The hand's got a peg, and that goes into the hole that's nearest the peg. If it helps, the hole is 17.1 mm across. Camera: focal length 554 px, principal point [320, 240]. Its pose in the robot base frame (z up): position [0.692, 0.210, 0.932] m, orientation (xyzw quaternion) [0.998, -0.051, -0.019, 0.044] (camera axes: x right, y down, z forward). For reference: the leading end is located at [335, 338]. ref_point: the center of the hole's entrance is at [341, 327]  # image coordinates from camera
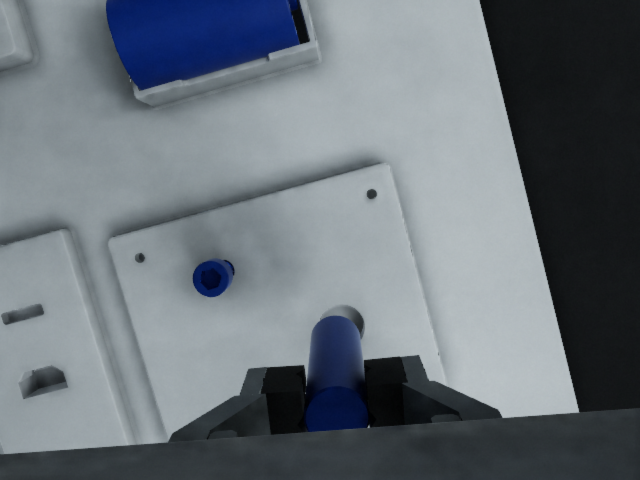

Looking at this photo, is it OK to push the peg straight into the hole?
Not yet. Tilt the peg's rear end 8° up in the image, pivoting on its leading end. Shift the peg 2.1 mm right and 3.2 mm down in the image. Then slide it straight in.
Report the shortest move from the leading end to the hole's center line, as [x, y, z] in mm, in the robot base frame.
[1.8, -3.4, 0.0]
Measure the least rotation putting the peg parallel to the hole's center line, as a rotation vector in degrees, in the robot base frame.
[-8, 0, 0]
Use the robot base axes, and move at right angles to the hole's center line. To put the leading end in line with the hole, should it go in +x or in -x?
+x
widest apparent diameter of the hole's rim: 46 px
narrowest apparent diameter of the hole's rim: 44 px
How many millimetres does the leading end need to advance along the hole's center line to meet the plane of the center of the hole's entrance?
Can't tell exactly from nearly end-on: roughly 21 to 43 mm. A side view would settle it.
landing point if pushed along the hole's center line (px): [335, 318]
